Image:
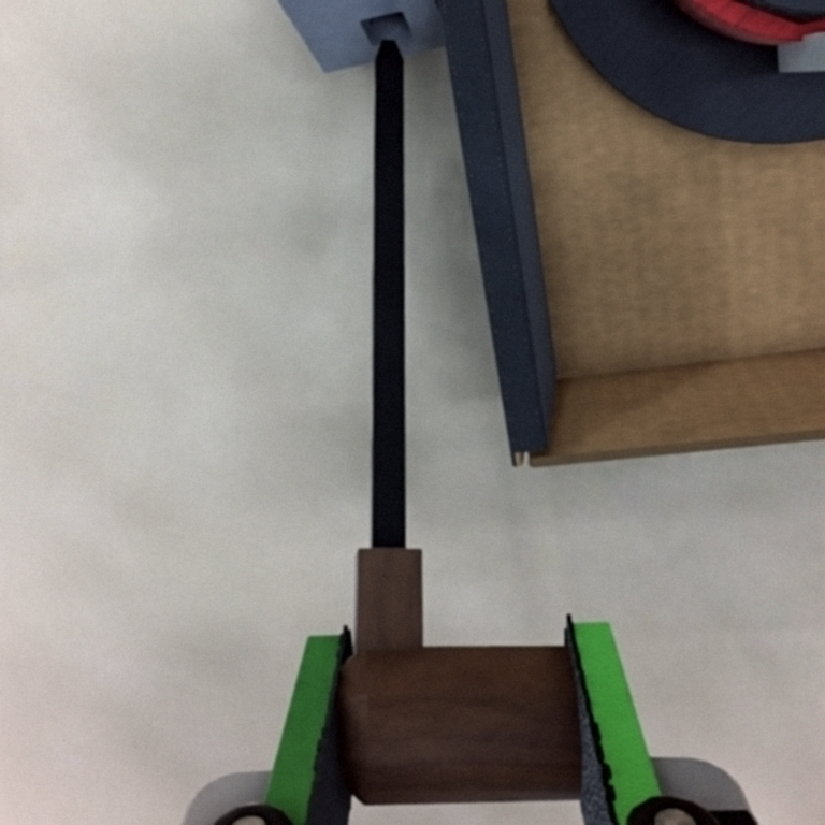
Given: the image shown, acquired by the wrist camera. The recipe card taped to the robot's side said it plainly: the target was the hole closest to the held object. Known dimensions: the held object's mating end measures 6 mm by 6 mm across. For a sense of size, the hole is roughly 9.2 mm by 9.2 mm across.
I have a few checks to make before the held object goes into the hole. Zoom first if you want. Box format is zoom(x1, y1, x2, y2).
zoom(290, 0, 540, 250)
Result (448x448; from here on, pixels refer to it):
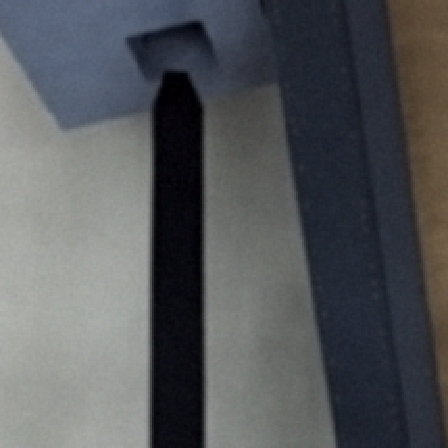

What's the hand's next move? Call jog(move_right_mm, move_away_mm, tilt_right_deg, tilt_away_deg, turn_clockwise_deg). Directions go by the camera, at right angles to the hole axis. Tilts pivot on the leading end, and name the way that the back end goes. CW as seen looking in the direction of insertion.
jog(-0.1, -2.4, 4, 6, -21)

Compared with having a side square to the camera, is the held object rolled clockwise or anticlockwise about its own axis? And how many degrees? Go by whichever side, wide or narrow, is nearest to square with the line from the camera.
5° clockwise
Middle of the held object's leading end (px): (175, 77)
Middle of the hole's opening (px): (173, 52)
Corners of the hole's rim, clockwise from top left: (123, 37), (201, 19), (221, 66), (146, 83)
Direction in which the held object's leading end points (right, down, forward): [-0.01, -0.96, 0.28]
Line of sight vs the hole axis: 55°
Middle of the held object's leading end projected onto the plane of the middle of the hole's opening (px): (174, 64)
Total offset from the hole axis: 2 mm
